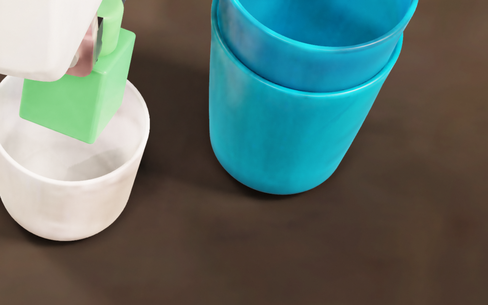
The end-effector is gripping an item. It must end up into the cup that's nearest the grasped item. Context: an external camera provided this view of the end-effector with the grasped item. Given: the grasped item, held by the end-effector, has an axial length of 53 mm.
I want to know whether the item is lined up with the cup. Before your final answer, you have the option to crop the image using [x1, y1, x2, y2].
[0, 0, 250, 250]
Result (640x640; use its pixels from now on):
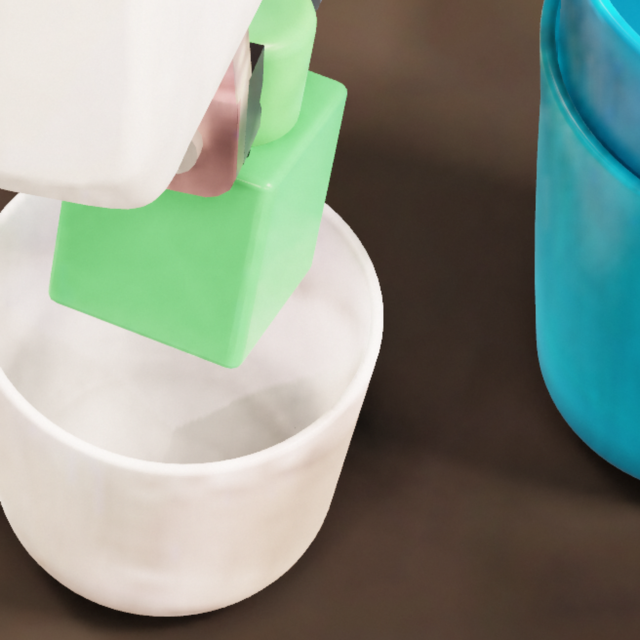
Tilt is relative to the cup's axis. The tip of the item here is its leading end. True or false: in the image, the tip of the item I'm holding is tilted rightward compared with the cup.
False
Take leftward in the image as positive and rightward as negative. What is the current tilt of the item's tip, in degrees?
5°
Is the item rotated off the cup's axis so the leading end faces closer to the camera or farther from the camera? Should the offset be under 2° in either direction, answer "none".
Closer
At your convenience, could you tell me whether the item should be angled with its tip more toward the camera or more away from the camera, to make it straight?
Away
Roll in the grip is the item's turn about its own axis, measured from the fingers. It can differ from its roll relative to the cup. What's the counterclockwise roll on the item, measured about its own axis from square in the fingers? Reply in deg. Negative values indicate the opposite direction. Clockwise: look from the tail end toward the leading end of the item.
-7
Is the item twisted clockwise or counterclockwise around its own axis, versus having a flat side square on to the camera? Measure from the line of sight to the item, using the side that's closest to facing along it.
Clockwise
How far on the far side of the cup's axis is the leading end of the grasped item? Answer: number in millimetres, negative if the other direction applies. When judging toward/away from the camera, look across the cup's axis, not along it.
-0.2
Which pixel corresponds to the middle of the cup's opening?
(177, 303)
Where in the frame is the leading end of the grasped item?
(181, 283)
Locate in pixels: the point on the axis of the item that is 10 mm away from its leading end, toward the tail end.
(190, 232)
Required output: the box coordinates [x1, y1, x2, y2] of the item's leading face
[42, 195, 314, 376]
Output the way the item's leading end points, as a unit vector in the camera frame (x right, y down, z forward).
[-0.21, 0.76, 0.61]
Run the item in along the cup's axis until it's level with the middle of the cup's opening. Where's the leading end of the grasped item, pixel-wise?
(179, 304)
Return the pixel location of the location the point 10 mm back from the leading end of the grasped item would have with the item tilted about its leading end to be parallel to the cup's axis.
(184, 243)
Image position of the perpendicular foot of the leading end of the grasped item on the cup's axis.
(179, 282)
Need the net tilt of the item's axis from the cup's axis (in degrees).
16
